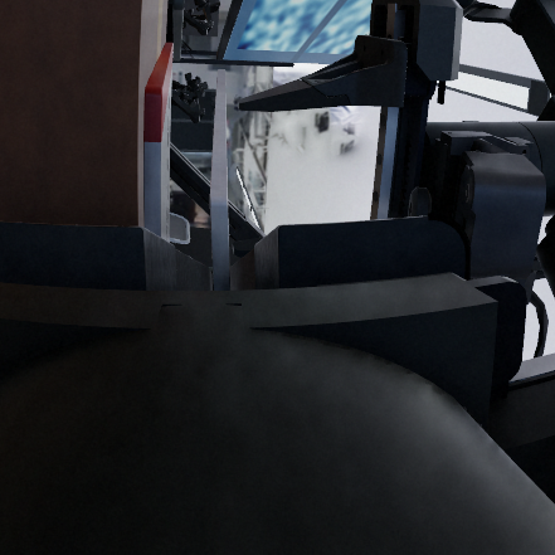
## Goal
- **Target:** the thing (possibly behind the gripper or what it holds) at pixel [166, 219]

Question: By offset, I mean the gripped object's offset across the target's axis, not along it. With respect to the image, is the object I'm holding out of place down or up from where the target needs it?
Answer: down
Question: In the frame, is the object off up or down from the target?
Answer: down
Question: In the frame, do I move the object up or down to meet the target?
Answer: up
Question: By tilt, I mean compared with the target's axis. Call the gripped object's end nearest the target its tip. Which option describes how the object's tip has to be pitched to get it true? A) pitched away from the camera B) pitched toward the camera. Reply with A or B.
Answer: B
